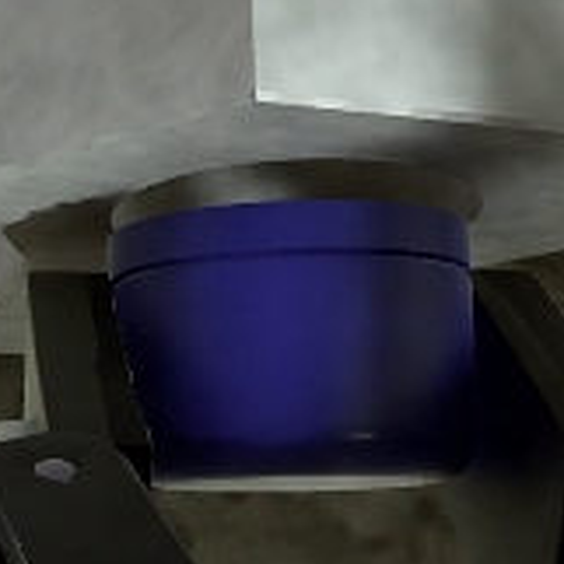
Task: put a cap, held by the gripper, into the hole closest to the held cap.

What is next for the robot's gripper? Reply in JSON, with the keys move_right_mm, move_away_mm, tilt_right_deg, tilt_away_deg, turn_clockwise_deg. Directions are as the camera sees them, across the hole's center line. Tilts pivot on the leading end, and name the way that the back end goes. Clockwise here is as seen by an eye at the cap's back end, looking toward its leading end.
{"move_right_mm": 0.9, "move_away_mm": 4.3, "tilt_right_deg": 0, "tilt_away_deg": -5, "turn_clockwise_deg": 0}
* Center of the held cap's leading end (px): (285, 236)
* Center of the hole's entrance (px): (293, 216)
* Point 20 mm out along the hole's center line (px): (303, 432)
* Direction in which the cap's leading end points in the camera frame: [-0.01, -0.98, 0.19]
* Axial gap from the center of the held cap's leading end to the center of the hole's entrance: 0.31 cm
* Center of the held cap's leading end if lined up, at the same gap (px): (295, 248)
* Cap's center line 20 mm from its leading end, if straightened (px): (294, 459)
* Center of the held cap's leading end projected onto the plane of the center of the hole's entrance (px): (283, 203)
